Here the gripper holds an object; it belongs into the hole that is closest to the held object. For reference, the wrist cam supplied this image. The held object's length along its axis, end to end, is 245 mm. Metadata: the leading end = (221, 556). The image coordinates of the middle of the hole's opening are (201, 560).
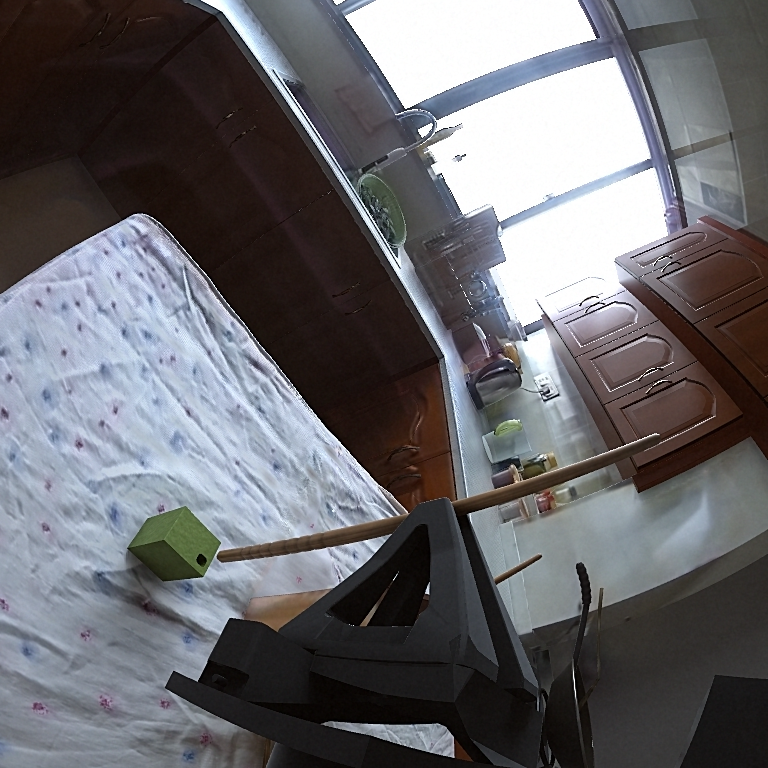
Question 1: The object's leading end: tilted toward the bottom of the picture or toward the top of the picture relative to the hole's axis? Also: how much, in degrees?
2° up

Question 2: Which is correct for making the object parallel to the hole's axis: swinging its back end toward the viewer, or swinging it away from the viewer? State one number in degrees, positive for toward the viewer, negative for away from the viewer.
-9

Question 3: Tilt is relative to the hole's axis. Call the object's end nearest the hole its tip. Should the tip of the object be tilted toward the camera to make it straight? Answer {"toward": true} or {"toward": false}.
{"toward": true}

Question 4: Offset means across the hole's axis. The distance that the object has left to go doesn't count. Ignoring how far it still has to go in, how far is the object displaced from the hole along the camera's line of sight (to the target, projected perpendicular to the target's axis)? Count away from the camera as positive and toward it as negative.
+5 mm

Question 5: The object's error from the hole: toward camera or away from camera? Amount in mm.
Away from camera, 5 mm.
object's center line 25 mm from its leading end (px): (242, 553)
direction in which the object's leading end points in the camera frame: [-0.80, 0.38, 0.46]
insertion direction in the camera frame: [-0.87, 0.38, 0.32]
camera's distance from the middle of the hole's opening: 27.7 cm
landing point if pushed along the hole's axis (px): (207, 559)
